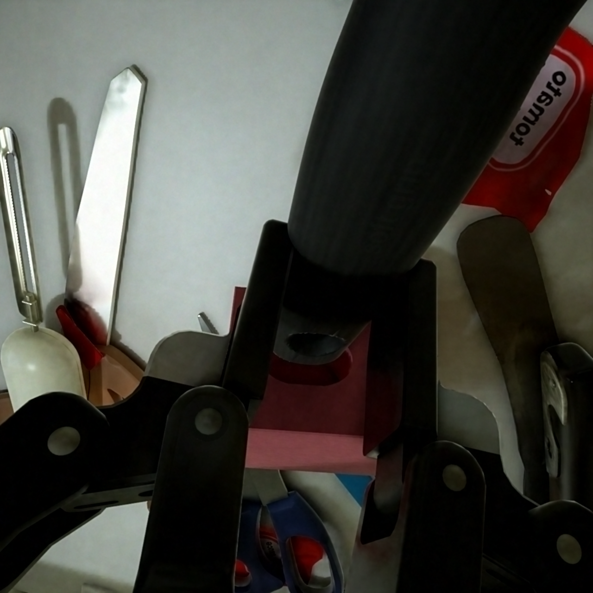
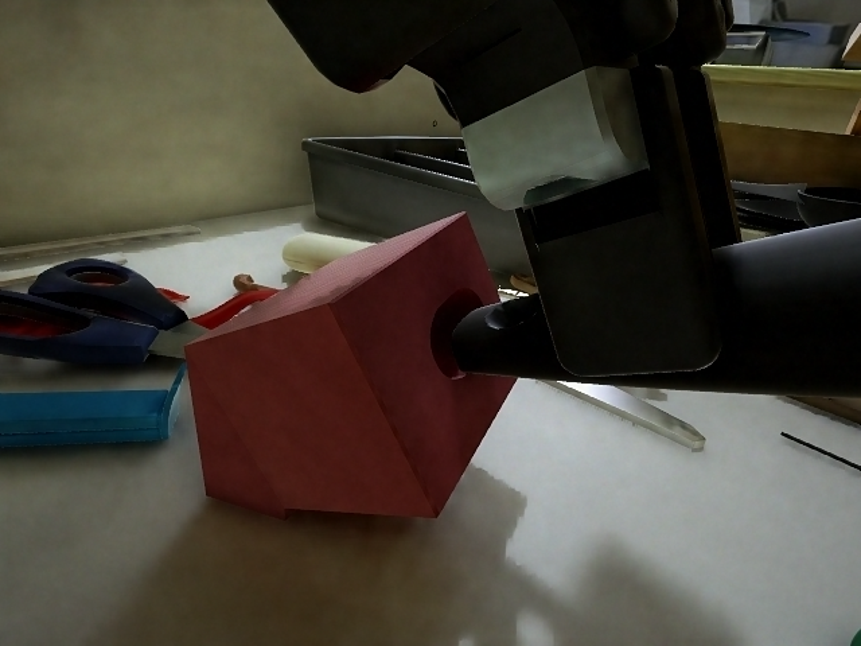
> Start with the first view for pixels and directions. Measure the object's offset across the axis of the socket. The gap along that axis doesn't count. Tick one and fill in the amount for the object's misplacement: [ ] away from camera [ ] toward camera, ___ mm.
Away from camera, 2.2 mm
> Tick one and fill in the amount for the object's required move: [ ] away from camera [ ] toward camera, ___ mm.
Toward camera, 2.2 mm
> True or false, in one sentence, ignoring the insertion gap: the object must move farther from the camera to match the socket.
False, it must not move farther from the camera.
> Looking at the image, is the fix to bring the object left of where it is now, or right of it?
The fix is to bring it right.
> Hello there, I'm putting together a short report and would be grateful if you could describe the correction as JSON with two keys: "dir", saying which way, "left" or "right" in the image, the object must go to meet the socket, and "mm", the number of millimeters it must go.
{"dir": "right", "mm": 1.4}
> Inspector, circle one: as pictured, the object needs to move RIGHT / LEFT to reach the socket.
Right
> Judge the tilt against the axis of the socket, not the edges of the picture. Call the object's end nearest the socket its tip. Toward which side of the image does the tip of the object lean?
Left
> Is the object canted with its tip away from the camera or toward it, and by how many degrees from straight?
Tip toward the camera, 4°
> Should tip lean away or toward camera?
away
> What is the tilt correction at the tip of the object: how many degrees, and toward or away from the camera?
4° away from the camera
